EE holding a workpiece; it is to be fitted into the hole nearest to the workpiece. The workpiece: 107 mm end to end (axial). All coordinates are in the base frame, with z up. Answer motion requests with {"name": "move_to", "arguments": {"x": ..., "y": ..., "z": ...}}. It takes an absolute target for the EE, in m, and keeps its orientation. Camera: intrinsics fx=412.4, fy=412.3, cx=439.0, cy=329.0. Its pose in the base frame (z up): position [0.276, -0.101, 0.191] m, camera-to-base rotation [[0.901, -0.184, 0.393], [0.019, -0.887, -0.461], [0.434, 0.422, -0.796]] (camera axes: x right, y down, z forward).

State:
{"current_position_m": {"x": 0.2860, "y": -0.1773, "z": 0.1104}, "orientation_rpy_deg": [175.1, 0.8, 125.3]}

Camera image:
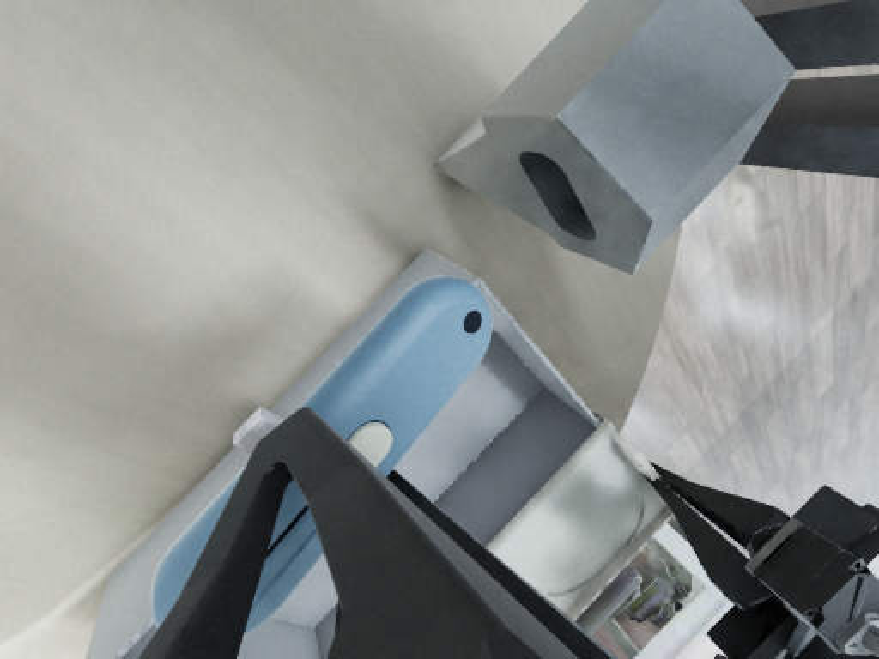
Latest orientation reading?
[175.1, 0.8, 125.3]

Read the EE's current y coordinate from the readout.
-0.1773 m

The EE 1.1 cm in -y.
{"name": "move_to", "arguments": {"x": 0.2860, "y": -0.1883, "z": 0.1104}}
